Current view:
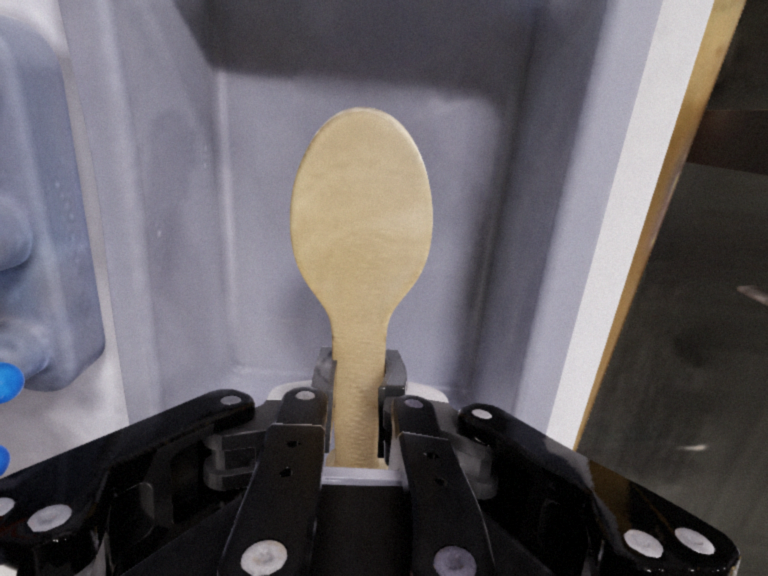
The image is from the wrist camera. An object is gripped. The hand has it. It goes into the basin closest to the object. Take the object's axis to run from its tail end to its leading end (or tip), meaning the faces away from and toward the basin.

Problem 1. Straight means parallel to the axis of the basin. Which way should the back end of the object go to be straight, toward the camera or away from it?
Toward the camera, by 9.4°.

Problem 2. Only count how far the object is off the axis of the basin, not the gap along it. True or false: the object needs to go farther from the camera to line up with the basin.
False

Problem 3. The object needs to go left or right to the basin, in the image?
Left

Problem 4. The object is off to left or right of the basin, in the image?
Right

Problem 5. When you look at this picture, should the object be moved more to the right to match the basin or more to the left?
left

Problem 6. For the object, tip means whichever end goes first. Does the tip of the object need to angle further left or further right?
Further right

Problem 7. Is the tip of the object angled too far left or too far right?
Too far left

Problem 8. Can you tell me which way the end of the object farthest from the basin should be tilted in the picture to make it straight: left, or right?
Left
